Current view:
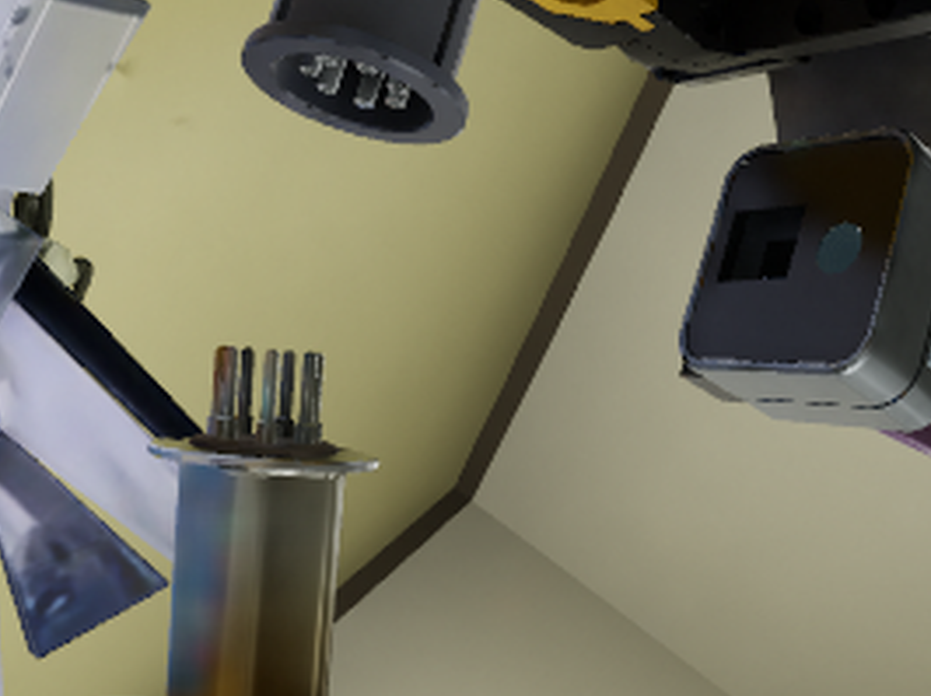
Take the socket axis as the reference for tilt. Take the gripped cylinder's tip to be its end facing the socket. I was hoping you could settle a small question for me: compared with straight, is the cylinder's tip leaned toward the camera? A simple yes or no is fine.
Yes
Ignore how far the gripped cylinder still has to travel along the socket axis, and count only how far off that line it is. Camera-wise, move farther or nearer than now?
Nearer
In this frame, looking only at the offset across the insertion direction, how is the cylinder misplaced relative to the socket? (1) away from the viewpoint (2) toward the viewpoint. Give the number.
1
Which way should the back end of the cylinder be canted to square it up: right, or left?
It should be canted left.
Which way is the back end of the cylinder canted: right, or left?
It's canted right.
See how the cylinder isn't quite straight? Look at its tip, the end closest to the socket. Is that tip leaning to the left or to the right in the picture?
Left
